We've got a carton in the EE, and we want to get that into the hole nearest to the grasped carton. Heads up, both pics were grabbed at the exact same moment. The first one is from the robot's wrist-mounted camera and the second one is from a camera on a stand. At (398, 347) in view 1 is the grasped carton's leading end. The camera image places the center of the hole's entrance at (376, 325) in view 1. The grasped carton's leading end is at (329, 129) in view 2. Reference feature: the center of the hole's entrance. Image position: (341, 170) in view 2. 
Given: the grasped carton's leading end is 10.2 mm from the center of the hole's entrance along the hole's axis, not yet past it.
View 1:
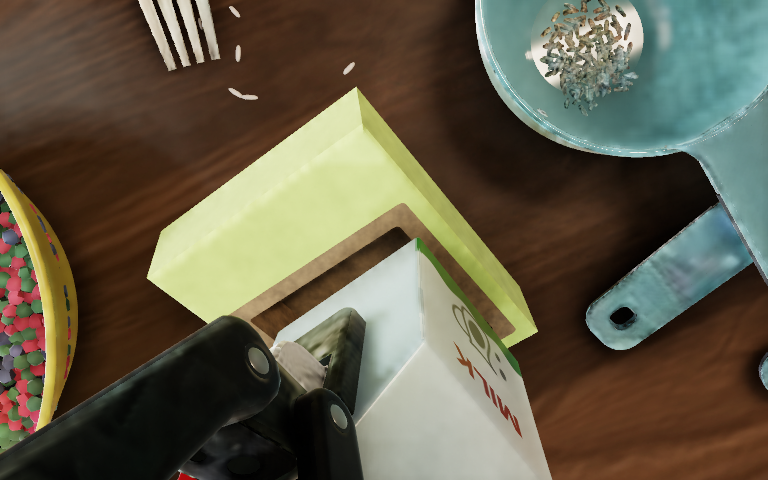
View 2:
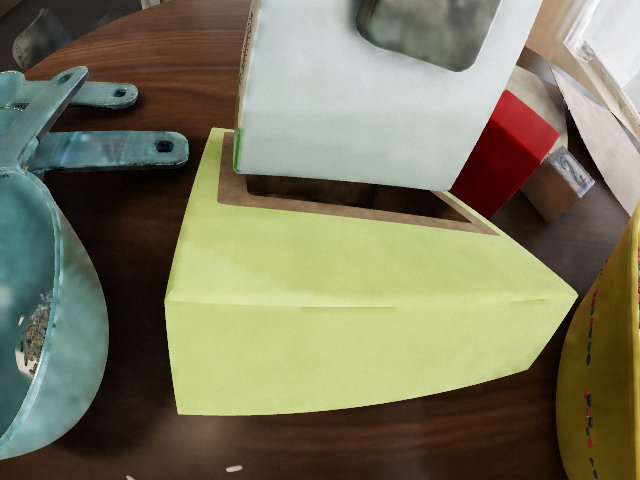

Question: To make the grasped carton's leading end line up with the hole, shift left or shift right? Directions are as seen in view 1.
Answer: Left
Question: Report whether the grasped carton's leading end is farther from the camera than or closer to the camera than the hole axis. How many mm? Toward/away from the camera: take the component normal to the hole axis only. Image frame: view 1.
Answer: 0 mm
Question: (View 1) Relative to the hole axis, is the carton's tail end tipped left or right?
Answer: Left
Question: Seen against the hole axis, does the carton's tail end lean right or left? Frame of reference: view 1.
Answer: Left
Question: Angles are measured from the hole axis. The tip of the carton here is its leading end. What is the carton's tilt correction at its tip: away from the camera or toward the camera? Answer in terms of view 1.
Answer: The tip needs 16° toward the camera.
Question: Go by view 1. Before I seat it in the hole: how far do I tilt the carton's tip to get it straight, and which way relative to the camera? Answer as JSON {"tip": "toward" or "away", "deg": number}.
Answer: {"tip": "toward", "deg": 16}
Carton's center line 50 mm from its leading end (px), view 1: (398, 468)
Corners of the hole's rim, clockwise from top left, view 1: (248, 320), (398, 224), (495, 330), (358, 406)
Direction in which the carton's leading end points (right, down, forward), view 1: [0.02, -0.37, 0.93]
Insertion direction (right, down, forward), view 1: [-0.10, -0.60, 0.80]
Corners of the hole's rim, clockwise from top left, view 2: (240, 135), (386, 159), (473, 223), (247, 195)
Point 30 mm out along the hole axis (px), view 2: (368, 63)
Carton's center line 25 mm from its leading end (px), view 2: (355, 40)
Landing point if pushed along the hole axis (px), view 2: (321, 164)
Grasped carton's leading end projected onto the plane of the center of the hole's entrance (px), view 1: (394, 322)
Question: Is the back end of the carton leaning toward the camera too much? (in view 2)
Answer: Yes
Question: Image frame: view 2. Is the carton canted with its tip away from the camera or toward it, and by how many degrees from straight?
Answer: Tip away from the camera, 17°
